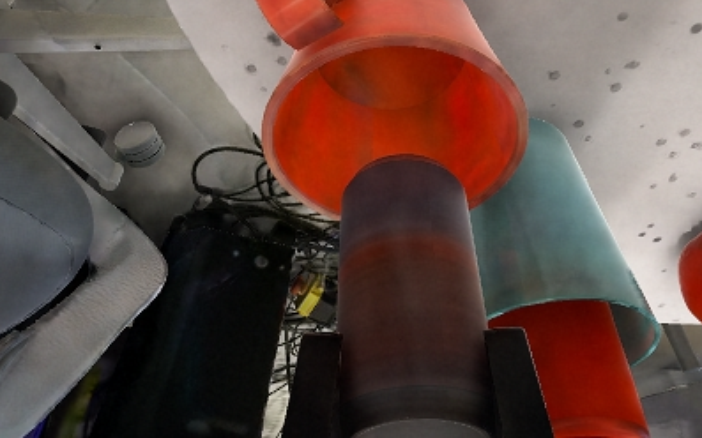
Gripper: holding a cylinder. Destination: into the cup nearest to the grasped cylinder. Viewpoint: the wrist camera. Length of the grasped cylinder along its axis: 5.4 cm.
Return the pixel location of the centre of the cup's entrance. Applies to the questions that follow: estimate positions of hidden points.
(394, 149)
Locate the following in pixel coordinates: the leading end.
(402, 191)
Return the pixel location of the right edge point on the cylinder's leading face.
(458, 188)
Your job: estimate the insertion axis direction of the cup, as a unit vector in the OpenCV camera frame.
[-0.01, -0.71, 0.70]
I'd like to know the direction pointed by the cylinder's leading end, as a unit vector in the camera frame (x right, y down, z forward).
[-0.01, -0.71, 0.71]
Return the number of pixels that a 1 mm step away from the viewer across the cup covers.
3.2
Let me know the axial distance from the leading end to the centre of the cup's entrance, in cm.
0.55 cm
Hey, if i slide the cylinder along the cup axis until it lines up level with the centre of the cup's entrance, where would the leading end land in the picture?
(401, 173)
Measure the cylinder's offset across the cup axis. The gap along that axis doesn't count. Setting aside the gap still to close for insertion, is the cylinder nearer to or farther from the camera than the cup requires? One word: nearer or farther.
farther
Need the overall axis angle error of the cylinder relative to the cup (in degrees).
0°
